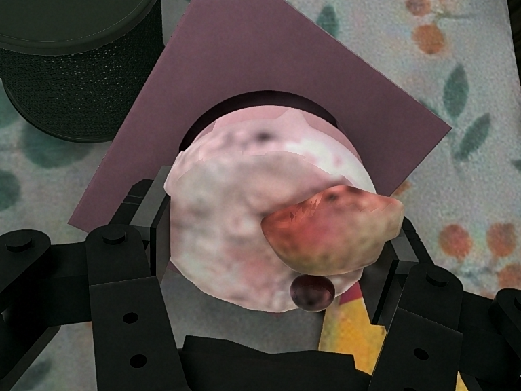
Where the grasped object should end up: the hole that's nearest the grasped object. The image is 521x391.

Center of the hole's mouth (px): (265, 179)
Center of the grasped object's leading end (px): (272, 186)
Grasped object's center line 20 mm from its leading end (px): (267, 224)
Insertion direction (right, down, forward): [-0.08, -0.50, 0.86]
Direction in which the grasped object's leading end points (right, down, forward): [0.10, -0.61, 0.79]
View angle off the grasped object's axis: 37°
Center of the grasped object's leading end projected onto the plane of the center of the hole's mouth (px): (268, 164)
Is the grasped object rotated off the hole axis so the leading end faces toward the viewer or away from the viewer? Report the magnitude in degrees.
6° toward
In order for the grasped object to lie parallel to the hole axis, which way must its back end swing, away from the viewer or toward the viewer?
Toward
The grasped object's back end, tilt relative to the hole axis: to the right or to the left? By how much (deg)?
11° left
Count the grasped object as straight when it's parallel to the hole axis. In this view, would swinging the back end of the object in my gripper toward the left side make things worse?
Yes
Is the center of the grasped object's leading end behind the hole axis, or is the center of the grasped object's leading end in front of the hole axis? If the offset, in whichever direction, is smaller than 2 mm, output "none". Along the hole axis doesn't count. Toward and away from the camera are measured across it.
In front
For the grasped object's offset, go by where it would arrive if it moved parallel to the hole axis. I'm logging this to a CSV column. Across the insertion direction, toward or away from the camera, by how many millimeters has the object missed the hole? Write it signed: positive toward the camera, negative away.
6
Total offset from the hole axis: 6 mm
